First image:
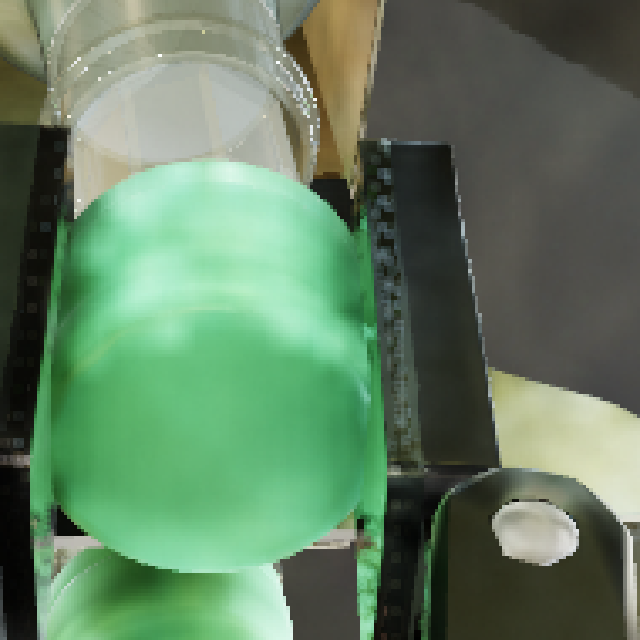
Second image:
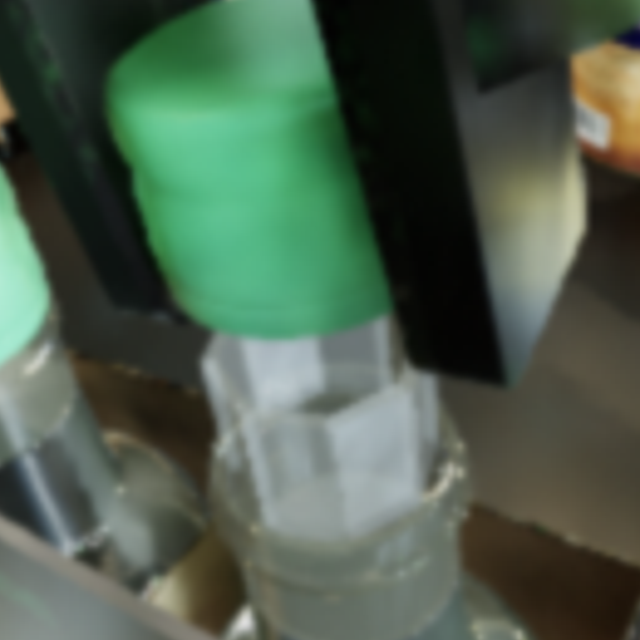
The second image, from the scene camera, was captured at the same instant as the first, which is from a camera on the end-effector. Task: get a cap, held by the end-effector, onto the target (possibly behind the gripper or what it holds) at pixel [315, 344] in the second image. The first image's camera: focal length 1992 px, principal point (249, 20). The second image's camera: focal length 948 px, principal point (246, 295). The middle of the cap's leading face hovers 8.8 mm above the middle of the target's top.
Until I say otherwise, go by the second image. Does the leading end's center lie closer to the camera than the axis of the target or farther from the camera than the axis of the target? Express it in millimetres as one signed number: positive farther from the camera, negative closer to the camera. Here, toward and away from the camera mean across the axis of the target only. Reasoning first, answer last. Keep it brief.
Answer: The second image: leading end at (315, 245), target at (315, 344)
The first image: leading end at (208, 293), target at (199, 255)
Let g be the gap along the axis, d the offset away from the second image's camera, and s the offset to the right in the second image
s ≈ 1.3 mm
In the second image it looks 8.2 mm out along the axis: 0.74 g + 0.67 d - 0.01 s = 8.2
In the first image it looks 3.0 mm out along the axis: 0.59 g - 0.74 d - 0.32 s = 3.0
Solving: g = 8.9 mm, d = 2.5 mm
Answer: 2.5

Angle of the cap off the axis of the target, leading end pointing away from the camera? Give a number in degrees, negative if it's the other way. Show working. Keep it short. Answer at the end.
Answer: Leading end at (315, 245)
10 mm back along its center line: (289, 139)
If it were straight, that would be at (299, 141)
The difference has a component of 4.6 px farther from the camera
At about 6.56 px/mm, that's 4.6 / 6.56 = 0.7 mm
Its rear end leans asin(0.7 / 10) = 4° that way, so its leading end points closer to the camera
Answer: -4

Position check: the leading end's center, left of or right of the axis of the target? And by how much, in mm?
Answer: 1.3 mm right
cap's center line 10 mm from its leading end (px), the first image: (208, 372)
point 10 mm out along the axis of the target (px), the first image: (212, 329)
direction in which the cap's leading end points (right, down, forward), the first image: [-0.02, -0.47, 0.88]
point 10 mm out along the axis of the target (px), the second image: (300, 253)
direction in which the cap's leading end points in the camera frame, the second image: [0.24, 0.79, 0.56]
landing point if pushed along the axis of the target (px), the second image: (326, 323)
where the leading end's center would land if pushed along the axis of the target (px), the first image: (196, 228)
